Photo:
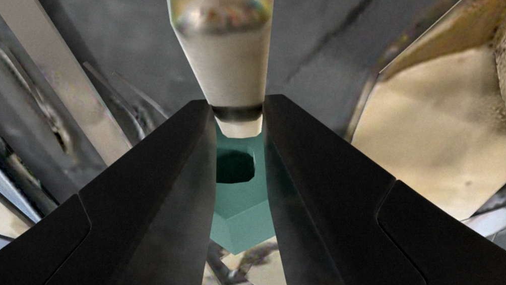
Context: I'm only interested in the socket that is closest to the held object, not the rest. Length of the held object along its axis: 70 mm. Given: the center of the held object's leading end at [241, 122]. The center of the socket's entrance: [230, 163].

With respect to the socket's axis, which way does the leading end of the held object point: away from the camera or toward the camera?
Away

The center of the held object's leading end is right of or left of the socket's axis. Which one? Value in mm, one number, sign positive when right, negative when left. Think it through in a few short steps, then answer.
Leading end at [241, 122], socket at [230, 163]
Gap along the axis ≈ 5.8 mm
Pushed straight in, it lands at [242, 132]
Its miss has a component of 14.8 px right
Scale that way ≈ 3.69 px/mm
Offset = 14.8 / 3.69 = 4.0 mm
Answer: 4.0

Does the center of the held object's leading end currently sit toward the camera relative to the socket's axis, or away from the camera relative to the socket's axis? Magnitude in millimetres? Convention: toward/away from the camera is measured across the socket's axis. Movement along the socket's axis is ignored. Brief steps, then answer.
Leading end at [241, 122], socket at [230, 163]
Gap along the axis ≈ 5.8 mm
Pushed straight in, it lands at [242, 132]
Its miss has a component of 29.7 px away from the camera
Scale that way ≈ 3.31 px/mm
Offset = 29.7 / 3.31 = 9.0 mm
Answer: Away, 9.0 mm

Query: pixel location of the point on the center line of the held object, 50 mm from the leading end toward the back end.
[230, 56]

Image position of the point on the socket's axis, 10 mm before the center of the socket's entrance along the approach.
[228, 147]

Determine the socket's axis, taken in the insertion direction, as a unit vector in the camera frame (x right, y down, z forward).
[0.10, 0.46, 0.88]

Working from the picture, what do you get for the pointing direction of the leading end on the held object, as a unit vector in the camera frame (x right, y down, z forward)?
[0.10, 0.14, 0.98]

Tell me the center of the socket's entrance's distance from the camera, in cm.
11.0 cm

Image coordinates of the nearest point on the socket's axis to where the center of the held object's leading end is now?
[229, 154]

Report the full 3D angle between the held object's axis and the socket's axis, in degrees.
19°
